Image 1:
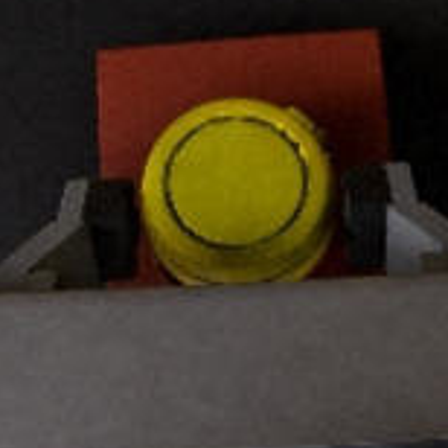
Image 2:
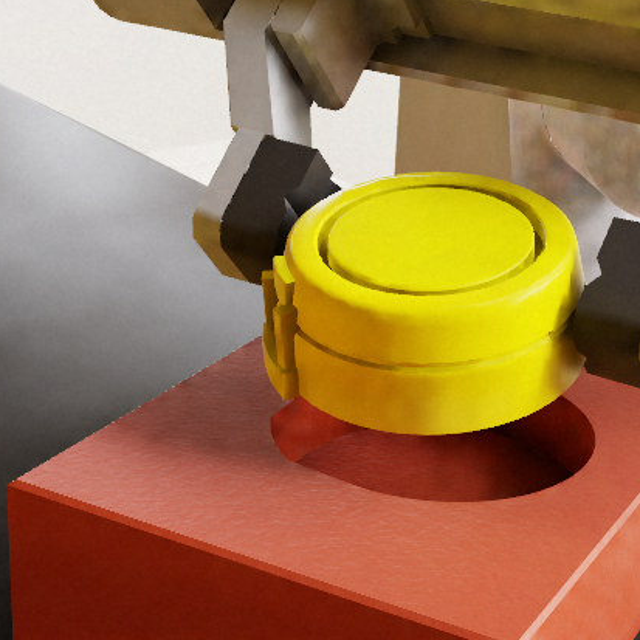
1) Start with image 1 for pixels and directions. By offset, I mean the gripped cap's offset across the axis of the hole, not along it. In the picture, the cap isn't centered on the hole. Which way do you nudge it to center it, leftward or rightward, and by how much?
Leftward, 2.1 mm
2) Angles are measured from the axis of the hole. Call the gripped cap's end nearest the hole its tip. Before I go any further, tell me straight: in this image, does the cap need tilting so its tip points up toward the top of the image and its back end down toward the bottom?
Yes
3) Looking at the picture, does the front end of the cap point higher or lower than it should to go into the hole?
lower
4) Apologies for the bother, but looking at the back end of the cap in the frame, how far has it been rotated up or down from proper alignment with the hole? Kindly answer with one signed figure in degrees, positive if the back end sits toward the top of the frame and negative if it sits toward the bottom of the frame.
+11°
